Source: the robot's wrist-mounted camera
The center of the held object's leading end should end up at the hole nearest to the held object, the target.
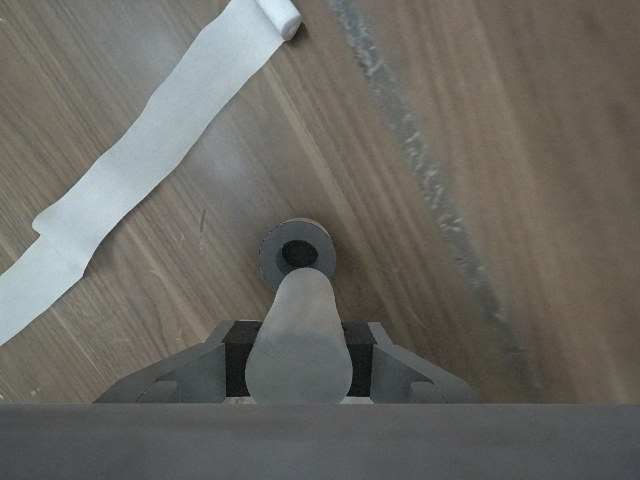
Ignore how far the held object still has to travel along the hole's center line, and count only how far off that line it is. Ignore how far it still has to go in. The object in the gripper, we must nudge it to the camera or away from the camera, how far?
To the camera, 9.5 mm.
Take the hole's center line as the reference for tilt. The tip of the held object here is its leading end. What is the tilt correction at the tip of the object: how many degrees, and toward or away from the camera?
3° toward the camera
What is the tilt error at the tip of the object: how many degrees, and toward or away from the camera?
3° away from the camera
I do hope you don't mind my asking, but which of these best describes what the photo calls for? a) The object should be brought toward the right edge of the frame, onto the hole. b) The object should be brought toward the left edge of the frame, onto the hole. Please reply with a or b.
b
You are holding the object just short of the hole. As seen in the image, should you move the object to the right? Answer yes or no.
No
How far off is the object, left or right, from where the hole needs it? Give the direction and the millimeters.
9.7 mm right
